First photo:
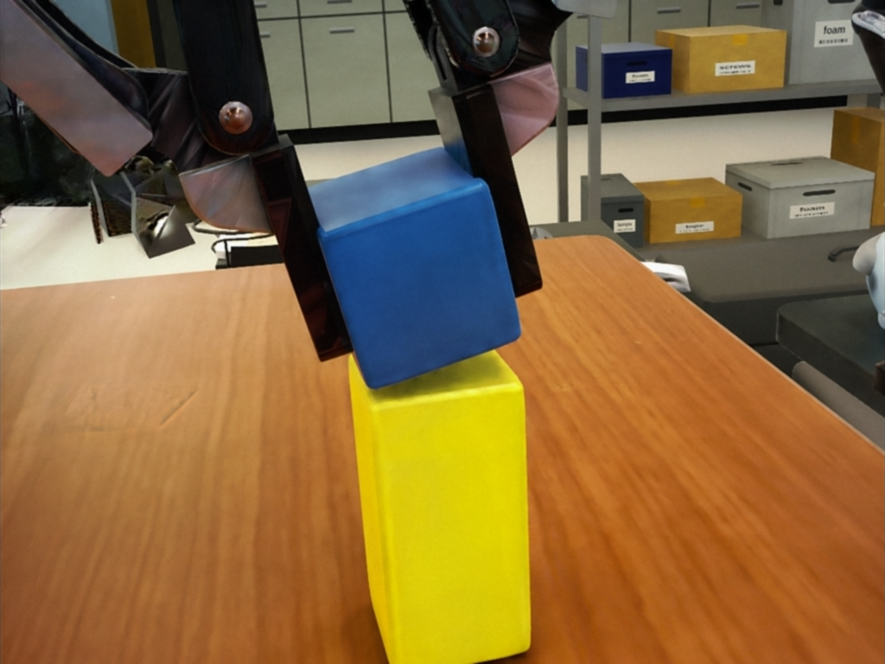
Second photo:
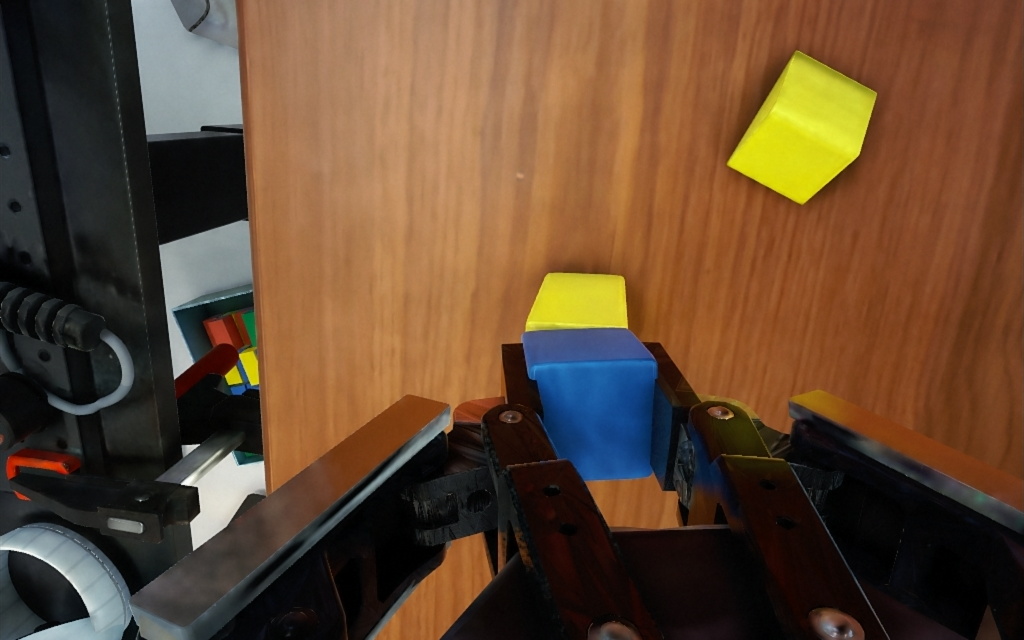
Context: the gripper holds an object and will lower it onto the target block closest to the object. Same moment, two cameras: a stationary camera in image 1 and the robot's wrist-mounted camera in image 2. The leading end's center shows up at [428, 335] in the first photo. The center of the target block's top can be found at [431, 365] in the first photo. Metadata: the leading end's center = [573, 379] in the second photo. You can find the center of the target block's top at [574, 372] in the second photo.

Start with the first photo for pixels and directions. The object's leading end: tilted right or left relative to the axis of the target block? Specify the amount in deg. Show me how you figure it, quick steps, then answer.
Leading end at [428, 335]
30 mm back along its center line: [388, 189]
If it were straight, that would be at [419, 179]
The difference has a component of 31.1 px left
At about 5.6 px/mm, that's 31.1 / 5.6 = 5.6 mm
Its rear end leans asin(5.6 / 30) = 11° that way, so its leading end points right
Final answer: 11 deg right
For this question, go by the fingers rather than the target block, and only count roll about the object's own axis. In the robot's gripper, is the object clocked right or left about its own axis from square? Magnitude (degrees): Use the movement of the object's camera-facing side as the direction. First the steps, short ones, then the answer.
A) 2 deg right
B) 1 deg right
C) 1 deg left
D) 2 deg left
Across its leading end, its midline runs from [353, 361] to [502, 310]
Square in the fingers, that would run from [353, 360] to [502, 311]
So it's rolled about 2° right
Final answer: A
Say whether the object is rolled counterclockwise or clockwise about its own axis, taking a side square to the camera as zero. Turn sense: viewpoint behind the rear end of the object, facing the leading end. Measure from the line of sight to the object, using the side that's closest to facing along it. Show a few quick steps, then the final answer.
Across its leading end, its midline runs from [353, 361] to [502, 310]
Square to the camera, that would run from [352, 356] to [504, 314]
So it's rolled about 8° counterclockwise
Final answer: Counterclockwise
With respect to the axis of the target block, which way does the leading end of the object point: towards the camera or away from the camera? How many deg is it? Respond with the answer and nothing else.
6 deg away
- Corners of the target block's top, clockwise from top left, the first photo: [346, 349], [483, 330], [526, 382], [368, 405]
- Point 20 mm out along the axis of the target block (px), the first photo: [425, 265]
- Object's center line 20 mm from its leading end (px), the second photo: [585, 406]
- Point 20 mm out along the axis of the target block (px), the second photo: [569, 402]
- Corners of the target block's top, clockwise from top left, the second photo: [524, 321], [628, 326], [623, 421], [523, 414]
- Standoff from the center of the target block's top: 6.2 mm
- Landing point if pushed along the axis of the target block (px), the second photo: [575, 371]
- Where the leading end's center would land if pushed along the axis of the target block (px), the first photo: [430, 365]
